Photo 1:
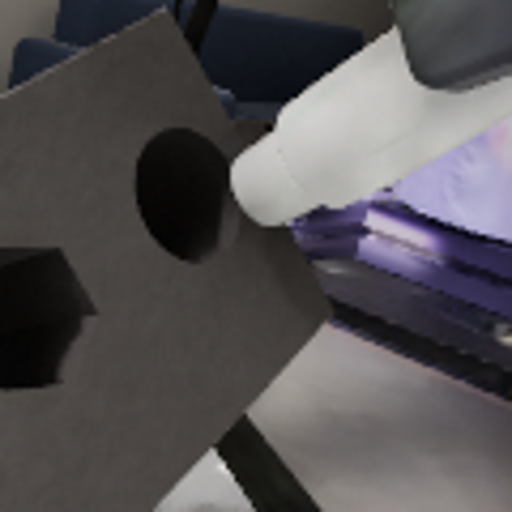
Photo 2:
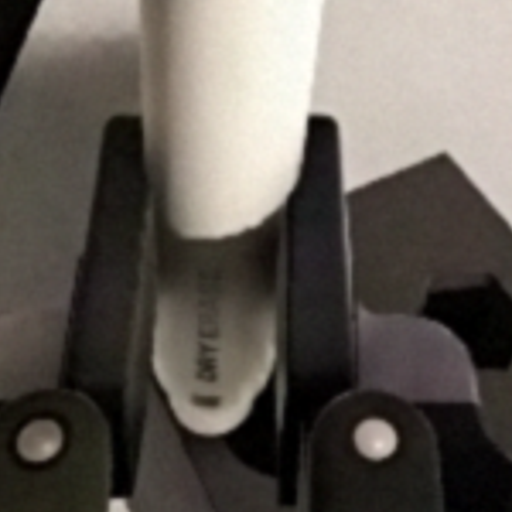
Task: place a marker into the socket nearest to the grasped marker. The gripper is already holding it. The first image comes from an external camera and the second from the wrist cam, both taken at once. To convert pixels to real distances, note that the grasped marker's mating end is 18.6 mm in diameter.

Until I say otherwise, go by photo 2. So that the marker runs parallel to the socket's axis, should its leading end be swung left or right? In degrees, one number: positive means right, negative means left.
1

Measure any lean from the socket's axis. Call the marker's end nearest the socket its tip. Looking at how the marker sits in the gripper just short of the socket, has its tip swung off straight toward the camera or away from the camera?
Its tip has swung 10° away from the camera.

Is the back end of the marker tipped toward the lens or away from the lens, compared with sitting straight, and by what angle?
Toward the lens, 10°

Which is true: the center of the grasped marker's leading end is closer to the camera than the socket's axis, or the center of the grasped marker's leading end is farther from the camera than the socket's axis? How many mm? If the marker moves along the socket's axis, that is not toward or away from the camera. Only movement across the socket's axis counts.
0.2 mm closer

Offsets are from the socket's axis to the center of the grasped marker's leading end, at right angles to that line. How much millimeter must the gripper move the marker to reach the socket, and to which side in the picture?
11.8 mm to the right

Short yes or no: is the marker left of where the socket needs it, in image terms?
Yes

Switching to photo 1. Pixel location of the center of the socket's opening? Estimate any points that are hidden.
(190, 194)

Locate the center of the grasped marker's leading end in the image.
(259, 190)

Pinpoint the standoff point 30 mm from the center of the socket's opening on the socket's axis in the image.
(335, 144)

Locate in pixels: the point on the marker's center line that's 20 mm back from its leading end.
(346, 137)

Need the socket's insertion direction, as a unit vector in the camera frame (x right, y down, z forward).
[-0.62, 0.27, 0.74]

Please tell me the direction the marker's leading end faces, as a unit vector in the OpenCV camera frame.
[-0.57, 0.44, 0.69]

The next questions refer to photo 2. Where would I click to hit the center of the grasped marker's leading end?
(212, 392)

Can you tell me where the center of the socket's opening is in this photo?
(286, 409)

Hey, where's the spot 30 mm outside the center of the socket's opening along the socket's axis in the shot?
(297, 284)

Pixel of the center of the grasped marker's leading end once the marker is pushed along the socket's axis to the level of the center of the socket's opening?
(211, 406)

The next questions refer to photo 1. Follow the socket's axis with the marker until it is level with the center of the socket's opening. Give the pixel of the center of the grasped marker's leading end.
(243, 195)
